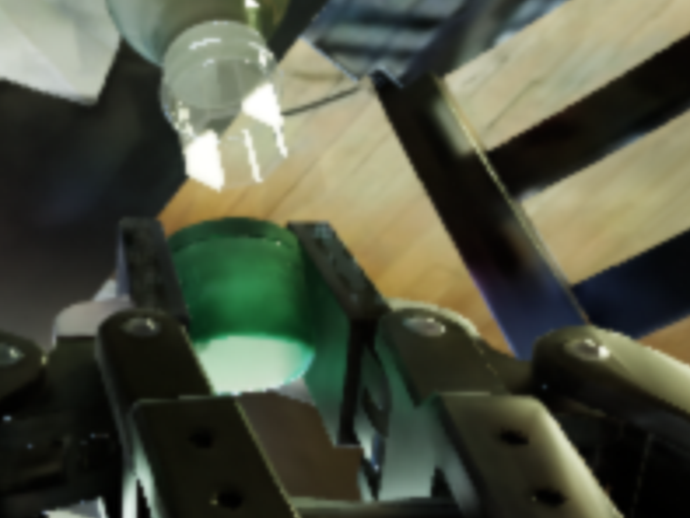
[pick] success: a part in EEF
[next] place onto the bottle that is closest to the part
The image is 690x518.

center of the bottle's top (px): (234, 150)
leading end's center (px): (226, 254)
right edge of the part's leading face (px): (299, 245)
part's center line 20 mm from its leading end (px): (239, 361)
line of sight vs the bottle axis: 40°
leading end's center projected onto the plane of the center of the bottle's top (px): (209, 163)
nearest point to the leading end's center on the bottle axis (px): (254, 240)
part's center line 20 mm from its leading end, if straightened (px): (242, 344)
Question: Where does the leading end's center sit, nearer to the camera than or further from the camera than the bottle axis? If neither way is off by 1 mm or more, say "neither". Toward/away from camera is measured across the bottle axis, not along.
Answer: further
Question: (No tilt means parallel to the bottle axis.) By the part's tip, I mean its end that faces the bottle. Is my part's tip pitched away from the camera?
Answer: No.
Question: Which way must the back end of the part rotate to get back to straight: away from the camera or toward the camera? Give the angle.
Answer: Toward the camera, 15°
